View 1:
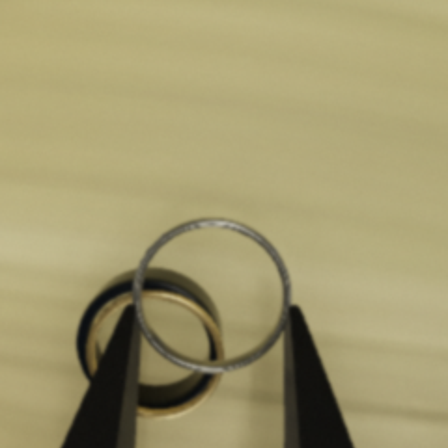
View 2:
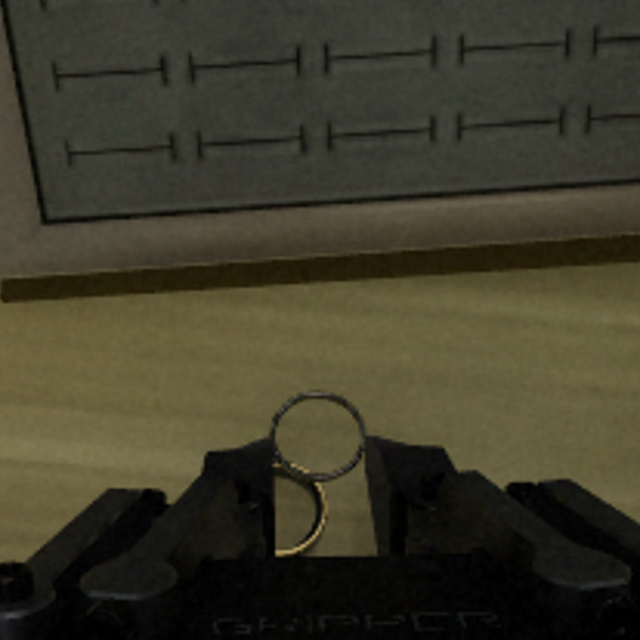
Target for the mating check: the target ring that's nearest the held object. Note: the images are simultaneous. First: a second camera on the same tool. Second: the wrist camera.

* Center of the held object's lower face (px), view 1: [212, 294]
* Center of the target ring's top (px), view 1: [154, 359]
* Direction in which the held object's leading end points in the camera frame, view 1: [0.06, -0.21, 0.98]
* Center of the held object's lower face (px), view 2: [317, 438]
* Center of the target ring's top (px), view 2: [278, 506]
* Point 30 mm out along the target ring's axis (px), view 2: [276, 457]
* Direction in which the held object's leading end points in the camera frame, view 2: [-0.01, 0.54, 0.84]
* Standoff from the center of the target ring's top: 7.3 mm
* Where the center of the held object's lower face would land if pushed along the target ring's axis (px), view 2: [317, 450]
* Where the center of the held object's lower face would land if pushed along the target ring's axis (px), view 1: [213, 279]

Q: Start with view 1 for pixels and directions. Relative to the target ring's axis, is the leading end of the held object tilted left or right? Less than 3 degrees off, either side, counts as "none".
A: none

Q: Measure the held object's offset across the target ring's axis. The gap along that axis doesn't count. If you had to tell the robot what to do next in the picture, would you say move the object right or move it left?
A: I'd say move it left.

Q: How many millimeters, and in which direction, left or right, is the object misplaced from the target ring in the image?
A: 6.2 mm, right

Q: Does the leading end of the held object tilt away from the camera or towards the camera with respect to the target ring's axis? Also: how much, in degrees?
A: 3 degrees away

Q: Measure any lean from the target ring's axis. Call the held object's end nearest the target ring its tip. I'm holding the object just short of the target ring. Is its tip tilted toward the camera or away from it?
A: Away from the camera.

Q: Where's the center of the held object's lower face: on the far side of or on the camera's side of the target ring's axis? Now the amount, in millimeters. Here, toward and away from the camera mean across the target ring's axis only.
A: 14.4 mm to the camera's side

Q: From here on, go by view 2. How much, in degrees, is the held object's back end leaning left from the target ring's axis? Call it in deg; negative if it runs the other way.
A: -1
